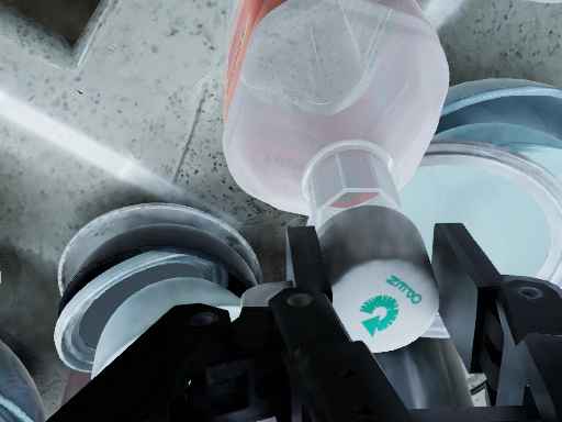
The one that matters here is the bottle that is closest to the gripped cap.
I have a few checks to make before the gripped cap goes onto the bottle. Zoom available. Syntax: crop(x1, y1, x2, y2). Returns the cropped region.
crop(180, 130, 460, 410)
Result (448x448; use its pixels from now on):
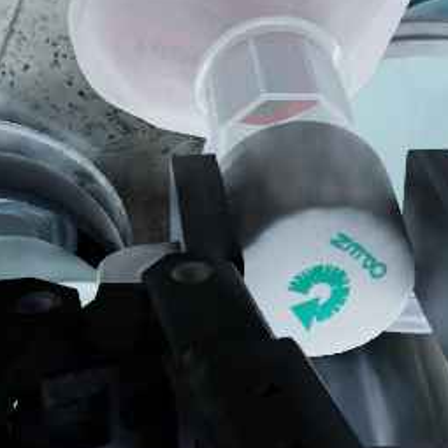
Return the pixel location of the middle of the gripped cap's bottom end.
[296, 202]
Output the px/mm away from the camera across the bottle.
4.1
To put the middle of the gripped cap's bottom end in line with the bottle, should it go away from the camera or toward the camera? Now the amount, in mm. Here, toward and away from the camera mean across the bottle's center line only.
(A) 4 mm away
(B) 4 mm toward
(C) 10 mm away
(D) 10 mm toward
A
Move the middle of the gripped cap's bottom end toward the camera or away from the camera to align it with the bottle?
away
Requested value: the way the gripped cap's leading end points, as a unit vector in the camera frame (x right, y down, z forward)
[-0.04, -0.48, 0.87]
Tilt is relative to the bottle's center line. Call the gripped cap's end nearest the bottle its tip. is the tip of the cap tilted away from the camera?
yes
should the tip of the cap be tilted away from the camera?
no
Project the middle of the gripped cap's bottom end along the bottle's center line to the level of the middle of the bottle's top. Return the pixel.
[279, 132]
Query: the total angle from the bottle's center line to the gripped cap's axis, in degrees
8
